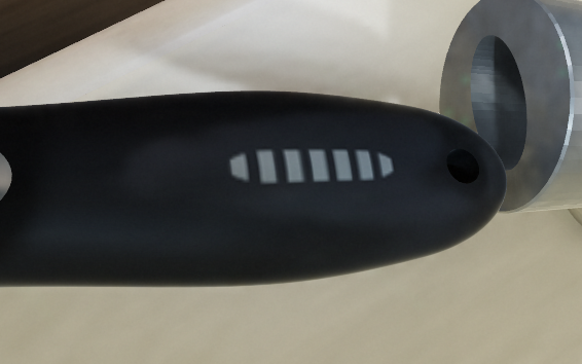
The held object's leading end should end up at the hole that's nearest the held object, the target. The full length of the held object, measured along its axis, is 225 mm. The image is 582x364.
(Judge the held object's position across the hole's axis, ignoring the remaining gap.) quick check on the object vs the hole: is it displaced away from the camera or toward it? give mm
toward the camera, 5.3 mm
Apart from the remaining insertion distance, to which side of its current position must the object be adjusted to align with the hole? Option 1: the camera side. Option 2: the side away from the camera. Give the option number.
2
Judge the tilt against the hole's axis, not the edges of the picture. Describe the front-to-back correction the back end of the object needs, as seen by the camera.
Leaning away from the camera
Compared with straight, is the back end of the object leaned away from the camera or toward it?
Toward the camera
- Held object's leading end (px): [502, 176]
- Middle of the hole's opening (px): [497, 101]
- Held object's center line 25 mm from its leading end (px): [386, 181]
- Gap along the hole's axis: 2.6 mm
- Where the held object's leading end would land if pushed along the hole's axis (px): [512, 176]
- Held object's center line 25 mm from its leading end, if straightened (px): [384, 180]
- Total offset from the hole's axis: 15.7 mm
